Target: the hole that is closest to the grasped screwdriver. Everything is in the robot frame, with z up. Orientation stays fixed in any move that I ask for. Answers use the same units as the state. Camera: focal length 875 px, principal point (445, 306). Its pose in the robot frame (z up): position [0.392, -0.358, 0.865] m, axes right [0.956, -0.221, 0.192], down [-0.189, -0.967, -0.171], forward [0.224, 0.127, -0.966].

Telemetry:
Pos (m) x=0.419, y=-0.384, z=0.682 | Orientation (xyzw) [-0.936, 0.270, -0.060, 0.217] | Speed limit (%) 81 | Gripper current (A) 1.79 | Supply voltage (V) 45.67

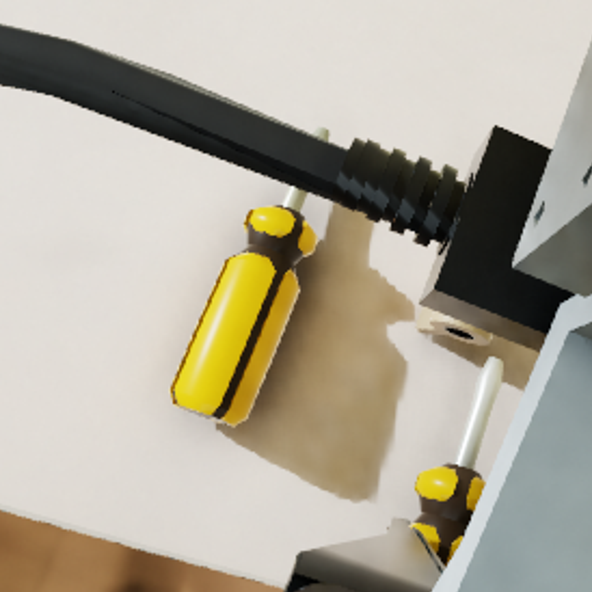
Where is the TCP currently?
x=0.419, y=-0.384, z=0.682
